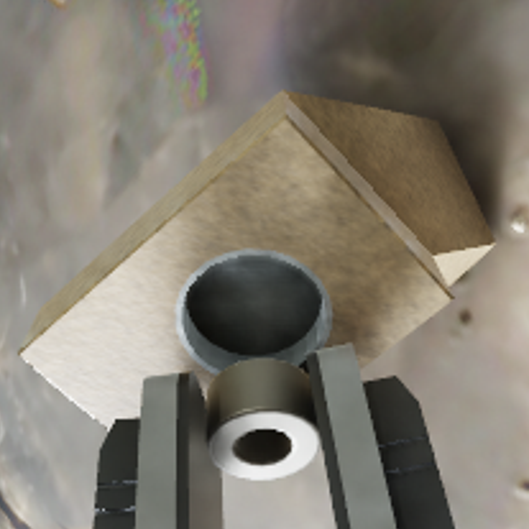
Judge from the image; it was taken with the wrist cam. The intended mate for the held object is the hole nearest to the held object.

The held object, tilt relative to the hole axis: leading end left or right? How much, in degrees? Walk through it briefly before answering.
Leading end at [260, 394]
10 mm back along its center line: [264, 444]
If it were straight, that would be at [260, 436]
The difference has a component of 3.5 px right
At about 6.96 px/mm, that's 3.5 / 6.96 = 0.5 mm
Its tail end leans asin(0.5 / 10) = 3° that way, so its leading end points left
Final answer: 3 deg left
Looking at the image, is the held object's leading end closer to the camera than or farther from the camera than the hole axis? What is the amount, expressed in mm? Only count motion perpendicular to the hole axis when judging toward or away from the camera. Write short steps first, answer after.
Leading end at [260, 394], hole at [253, 319]
Gap along the axis ≈ 2.9 mm
Pushed straight in, it lands at [260, 383]
Its miss has a component of 63.9 px farther from the camera
Scale that way ≈ 5.33 px/mm
Offset = 63.9 / 5.33 = 12.0 mm
Final answer: 12.0 mm farther
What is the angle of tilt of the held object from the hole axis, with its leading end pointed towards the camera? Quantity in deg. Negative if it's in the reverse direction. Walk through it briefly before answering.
If it were straight, the held object would be seen about 37° from end-on
It's seen about 47° from end-on
Its tail end leans 47 - 37 = 10° farther from the camera, so its leading end points closer to the camera
Final answer: 10
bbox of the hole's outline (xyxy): [181, 255, 326, 378]
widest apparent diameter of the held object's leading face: 110 px
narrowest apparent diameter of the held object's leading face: 73 px
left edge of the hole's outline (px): [181, 319]
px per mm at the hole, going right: 6.7
